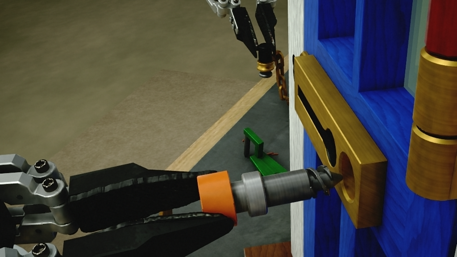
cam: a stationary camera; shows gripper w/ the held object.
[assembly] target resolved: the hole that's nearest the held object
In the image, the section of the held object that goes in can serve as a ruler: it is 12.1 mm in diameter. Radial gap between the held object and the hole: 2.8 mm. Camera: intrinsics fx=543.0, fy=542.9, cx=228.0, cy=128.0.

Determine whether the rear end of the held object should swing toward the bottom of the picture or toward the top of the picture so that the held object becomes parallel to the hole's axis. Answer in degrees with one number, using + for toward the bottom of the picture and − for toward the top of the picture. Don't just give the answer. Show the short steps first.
Leading end at (342, 177)
50 mm back along its center line: (215, 201)
If it were straight, that would be at (214, 195)
The difference has a component of 6.5 px toward the bottom of the picture
At about 2.64 px/mm, that's 6.5 / 2.64 = 2.5 mm
Its rear end leans asin(2.5 / 50) = 3° that way, so its leading end points toward the top of the picture
Final answer: -3
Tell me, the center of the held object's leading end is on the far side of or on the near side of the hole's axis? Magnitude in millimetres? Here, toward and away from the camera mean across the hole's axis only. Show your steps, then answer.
Leading end at (342, 177), hole at (347, 177)
Gap along the axis ≈ 0.9 mm
Pushed straight in, it lands at (344, 176)
Its miss has a component of 2.8 px to the far side
Scale that way ≈ 0.74 px/mm
Offset = 2.8 / 0.74 = 3.8 mm
Final answer: 3.8 mm to the far side
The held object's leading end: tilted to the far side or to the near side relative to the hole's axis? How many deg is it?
2° to the near side
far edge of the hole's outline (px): (341, 177)
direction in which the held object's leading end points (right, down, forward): [0.98, -0.18, 0.05]
